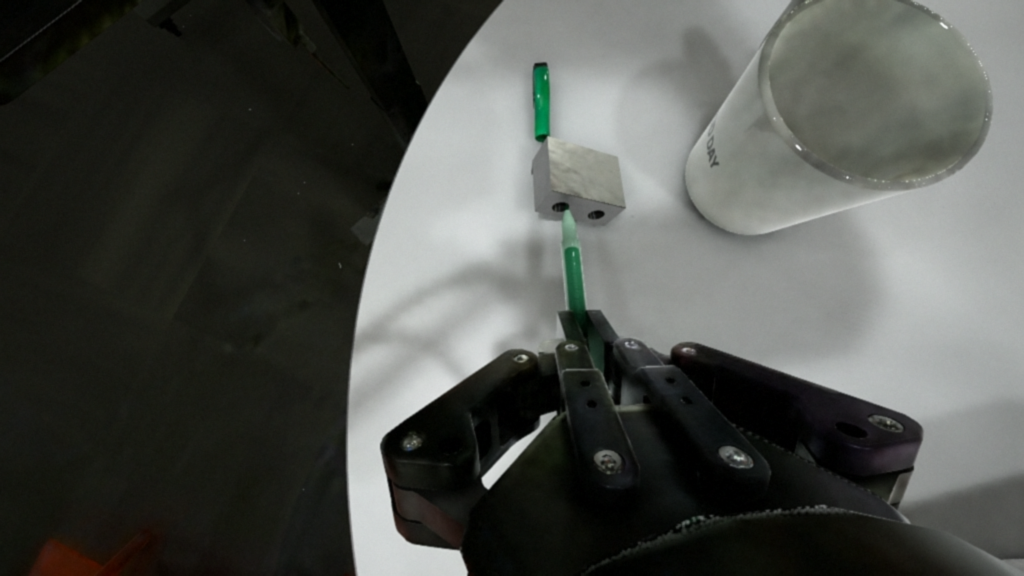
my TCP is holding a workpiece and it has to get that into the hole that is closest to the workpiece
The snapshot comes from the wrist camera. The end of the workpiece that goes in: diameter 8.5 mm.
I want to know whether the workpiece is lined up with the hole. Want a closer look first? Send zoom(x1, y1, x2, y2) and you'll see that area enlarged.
zoom(510, 160, 610, 260)
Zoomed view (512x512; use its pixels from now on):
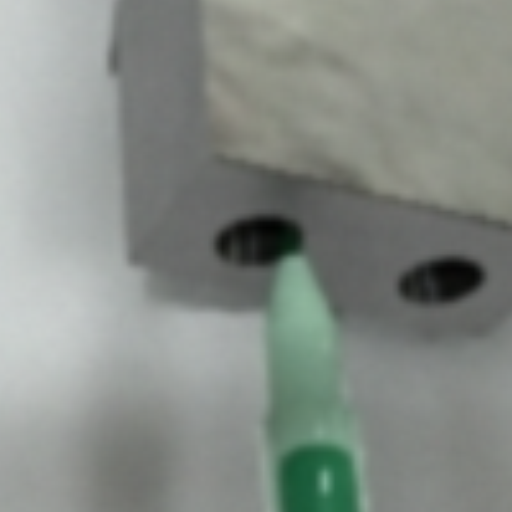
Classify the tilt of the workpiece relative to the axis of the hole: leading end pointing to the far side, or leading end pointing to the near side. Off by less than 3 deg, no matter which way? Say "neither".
neither
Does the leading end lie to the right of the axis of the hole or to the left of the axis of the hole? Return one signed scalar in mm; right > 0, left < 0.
3.4
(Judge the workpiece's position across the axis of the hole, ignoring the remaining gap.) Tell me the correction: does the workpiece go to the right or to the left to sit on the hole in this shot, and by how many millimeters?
To the left, 3.4 millimeters
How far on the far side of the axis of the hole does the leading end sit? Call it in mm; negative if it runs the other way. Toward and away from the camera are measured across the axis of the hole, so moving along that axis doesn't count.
-2.9
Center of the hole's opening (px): (259, 241)
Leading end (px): (288, 224)
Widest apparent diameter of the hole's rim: 90 px
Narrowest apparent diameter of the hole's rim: 50 px
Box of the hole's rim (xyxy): [214, 215, 303, 266]
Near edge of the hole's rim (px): (256, 216)
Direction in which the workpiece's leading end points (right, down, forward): [-0.03, -0.93, 0.36]
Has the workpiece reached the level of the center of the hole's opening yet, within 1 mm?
Yes
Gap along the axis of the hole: 0.1 mm
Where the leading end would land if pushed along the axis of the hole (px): (288, 223)
